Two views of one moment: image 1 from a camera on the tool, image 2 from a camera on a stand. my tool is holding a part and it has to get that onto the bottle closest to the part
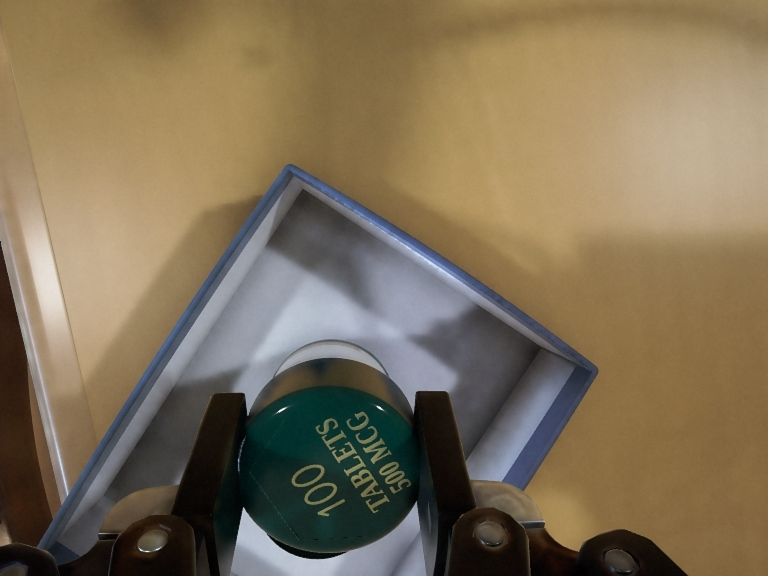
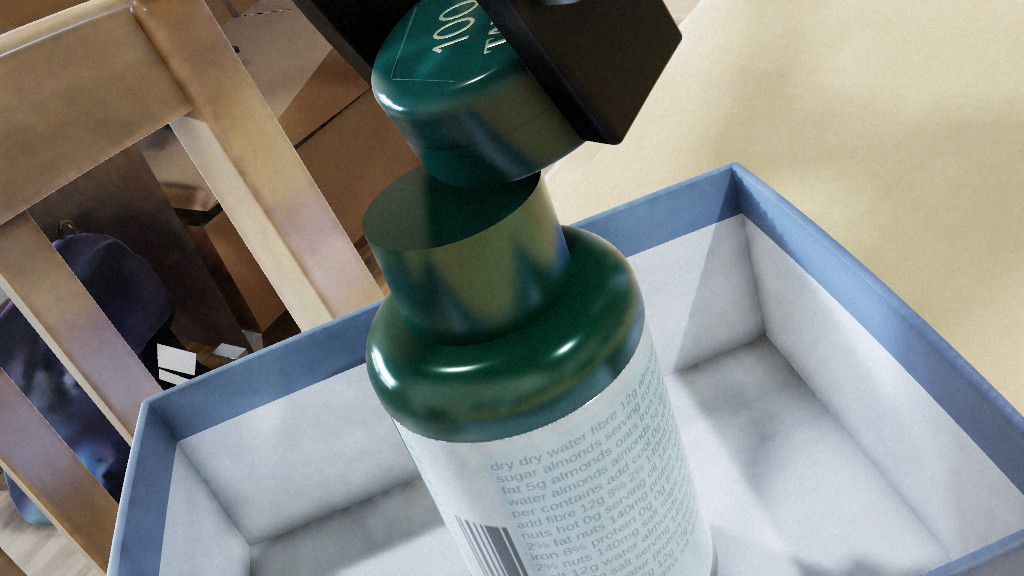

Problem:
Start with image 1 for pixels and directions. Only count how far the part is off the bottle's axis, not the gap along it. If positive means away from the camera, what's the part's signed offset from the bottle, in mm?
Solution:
-18.6 mm
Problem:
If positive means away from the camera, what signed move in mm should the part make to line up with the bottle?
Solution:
+18.6 mm
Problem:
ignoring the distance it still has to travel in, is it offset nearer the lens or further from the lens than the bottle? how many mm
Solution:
nearer the lens, 18.6 mm
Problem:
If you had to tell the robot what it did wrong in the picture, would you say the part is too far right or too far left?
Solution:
I'd say it's too far right.
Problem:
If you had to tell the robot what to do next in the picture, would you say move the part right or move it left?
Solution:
I'd say move it left.
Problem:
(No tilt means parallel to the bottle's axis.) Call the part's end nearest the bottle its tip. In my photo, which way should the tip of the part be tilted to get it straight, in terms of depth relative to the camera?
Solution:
Away from the camera
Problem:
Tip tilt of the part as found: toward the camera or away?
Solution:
As found, the tip is tilted 13.1° toward the camera.
